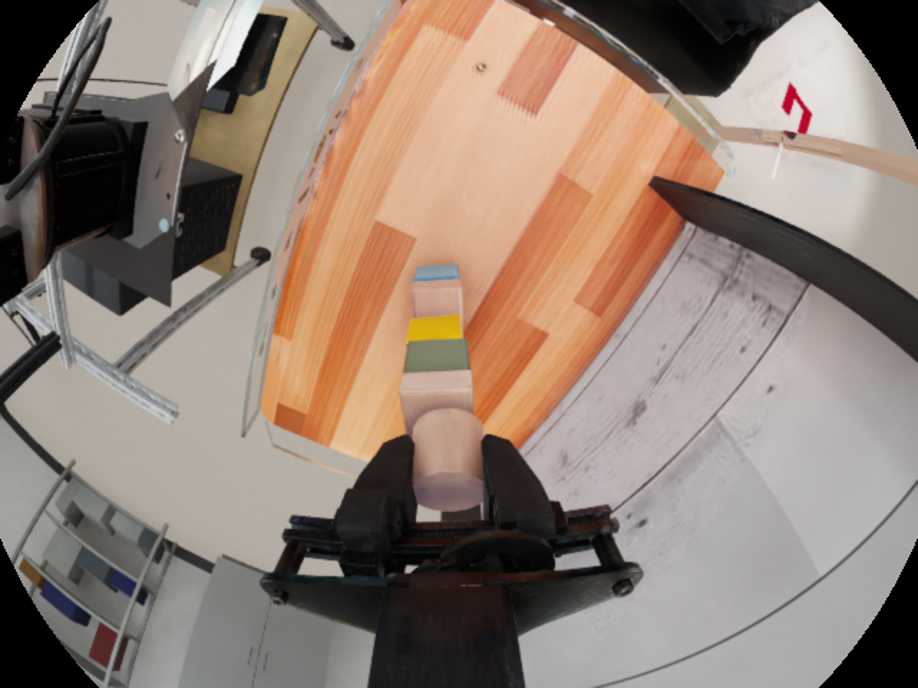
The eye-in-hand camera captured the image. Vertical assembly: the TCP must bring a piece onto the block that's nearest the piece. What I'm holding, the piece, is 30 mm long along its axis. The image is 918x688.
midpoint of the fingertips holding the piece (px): [448, 460]
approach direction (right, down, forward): [-0.03, -0.51, 0.86]
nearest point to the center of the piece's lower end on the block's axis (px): [438, 426]
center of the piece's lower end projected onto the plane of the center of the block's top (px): [448, 424]
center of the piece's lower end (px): [448, 431]
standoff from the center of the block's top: 4.6 mm
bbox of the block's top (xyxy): [398, 390, 474, 443]
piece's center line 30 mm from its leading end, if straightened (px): [449, 490]
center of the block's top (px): [438, 418]
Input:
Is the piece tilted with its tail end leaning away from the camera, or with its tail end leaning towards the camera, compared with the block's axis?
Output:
away
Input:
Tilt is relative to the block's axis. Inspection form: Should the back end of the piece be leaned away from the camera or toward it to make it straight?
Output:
The back end should be leaned 4° toward the camera.
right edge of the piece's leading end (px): [483, 431]
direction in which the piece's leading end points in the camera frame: [-0.03, -0.57, 0.82]
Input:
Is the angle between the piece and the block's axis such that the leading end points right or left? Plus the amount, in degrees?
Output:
0°
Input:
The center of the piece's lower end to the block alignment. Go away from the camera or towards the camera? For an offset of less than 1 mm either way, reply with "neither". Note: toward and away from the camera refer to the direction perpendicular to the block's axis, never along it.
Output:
towards
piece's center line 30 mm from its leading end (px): [449, 494]
